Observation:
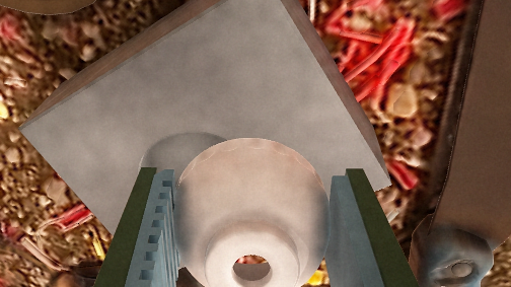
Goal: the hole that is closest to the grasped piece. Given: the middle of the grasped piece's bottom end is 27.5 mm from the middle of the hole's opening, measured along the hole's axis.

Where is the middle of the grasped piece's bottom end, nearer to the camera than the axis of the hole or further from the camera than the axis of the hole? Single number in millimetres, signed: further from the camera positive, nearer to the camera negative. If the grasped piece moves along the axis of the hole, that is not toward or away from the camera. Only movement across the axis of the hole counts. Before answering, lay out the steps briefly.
Leading end at (249,206), hole at (197,184)
Gap along the axis ≈ 27.5 mm
Pushed straight in, it lands at (255,143)
Its miss has a component of 51.4 px nearer to the camera
Scale that way ≈ 2.86 px/mm
Offset = 51.4 / 2.86 = 18.0 mm
Answer: -18.0
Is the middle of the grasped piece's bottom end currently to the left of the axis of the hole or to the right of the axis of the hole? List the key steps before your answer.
Leading end at (249,206), hole at (197,184)
Gap along the axis ≈ 27.5 mm
Pushed straight in, it lands at (255,143)
Its miss has a component of 49.3 px to the right
Scale that way ≈ 3.47 px/mm
Offset = 49.3 / 3.47 = 14.2 mm
Answer: right
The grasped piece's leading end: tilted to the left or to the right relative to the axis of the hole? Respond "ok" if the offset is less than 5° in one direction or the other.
ok
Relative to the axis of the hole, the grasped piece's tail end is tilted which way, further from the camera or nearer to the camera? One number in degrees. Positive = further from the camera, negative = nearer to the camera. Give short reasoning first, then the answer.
Leading end at (249,206)
20 mm back along its center line: (251,262)
If it were straight, that would be at (242,272)
The difference has a component of 10.8 px nearer to the camera
At about 3.82 px/mm, that's 10.8 / 3.82 = 2.8 mm
Its tail end leans asin(2.8 / 20) = 8° that way, so its leading end points further from the camera
Answer: -8
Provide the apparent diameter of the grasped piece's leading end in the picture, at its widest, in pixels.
152
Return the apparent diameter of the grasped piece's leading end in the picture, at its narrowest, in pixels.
132
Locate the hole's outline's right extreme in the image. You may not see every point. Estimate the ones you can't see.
(258,197)
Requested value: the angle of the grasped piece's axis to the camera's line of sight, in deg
32
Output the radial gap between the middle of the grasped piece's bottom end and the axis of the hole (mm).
22.9
